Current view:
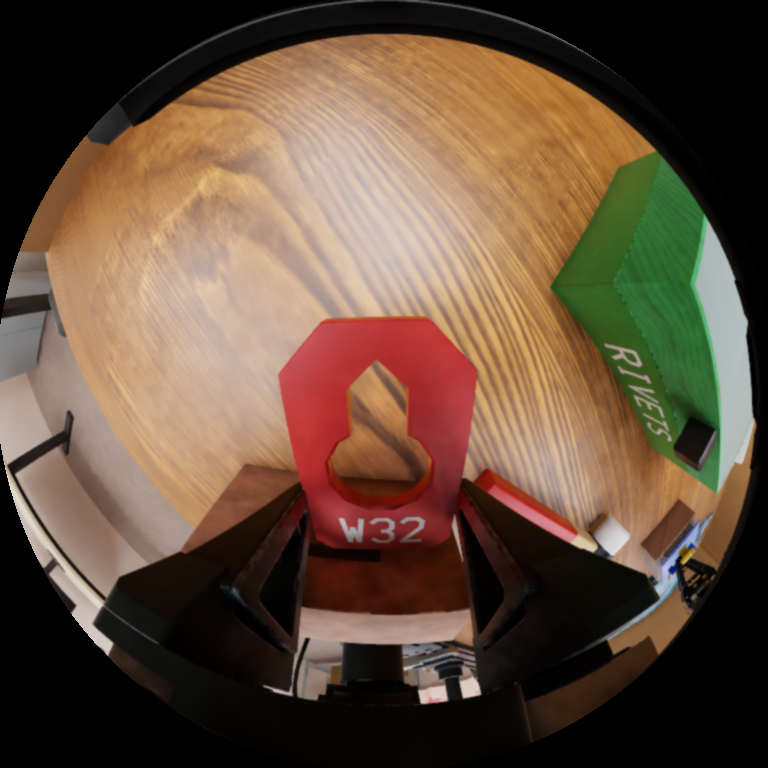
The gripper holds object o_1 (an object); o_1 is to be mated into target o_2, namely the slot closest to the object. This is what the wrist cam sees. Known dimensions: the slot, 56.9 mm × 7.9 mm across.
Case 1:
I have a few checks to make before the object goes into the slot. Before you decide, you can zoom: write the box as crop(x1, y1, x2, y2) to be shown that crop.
crop(170, 160, 600, 590)
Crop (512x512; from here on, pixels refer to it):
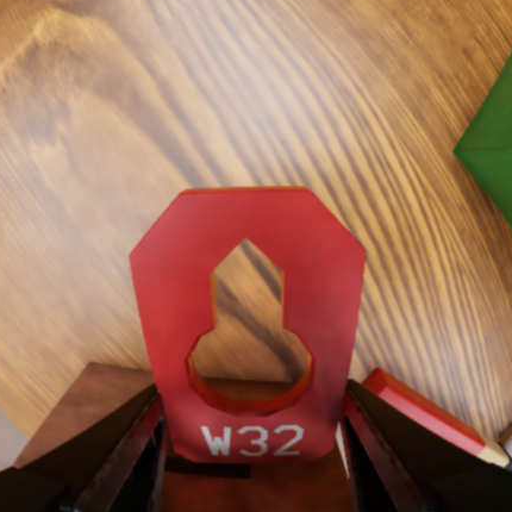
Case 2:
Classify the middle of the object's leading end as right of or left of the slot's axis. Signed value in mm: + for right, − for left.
29
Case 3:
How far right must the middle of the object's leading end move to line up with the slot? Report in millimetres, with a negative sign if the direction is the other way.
-29
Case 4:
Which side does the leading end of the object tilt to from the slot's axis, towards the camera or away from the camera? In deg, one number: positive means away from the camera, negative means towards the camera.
5.6
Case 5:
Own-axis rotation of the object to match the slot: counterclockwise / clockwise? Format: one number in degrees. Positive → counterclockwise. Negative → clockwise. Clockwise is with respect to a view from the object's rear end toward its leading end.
0.6
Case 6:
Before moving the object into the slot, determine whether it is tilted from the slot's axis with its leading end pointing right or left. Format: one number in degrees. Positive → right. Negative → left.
6.2
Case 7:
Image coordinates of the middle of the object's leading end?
x=253, y=456
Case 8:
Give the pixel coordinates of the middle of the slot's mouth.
x=177, y=465
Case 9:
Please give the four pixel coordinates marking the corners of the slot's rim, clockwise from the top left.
x=111, y=446, x=251, y=463, x=251, y=479, x=105, y=459
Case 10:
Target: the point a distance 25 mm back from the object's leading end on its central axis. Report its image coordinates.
x=252, y=413
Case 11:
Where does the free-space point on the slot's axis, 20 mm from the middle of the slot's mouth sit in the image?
x=173, y=430
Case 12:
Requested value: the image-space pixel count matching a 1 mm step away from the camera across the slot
1.9
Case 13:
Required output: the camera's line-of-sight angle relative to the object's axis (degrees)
34.6
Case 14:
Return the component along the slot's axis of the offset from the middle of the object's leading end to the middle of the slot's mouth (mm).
8
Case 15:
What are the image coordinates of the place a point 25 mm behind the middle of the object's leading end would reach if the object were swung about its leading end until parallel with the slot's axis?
x=259, y=408
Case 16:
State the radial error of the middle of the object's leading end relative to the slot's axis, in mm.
29
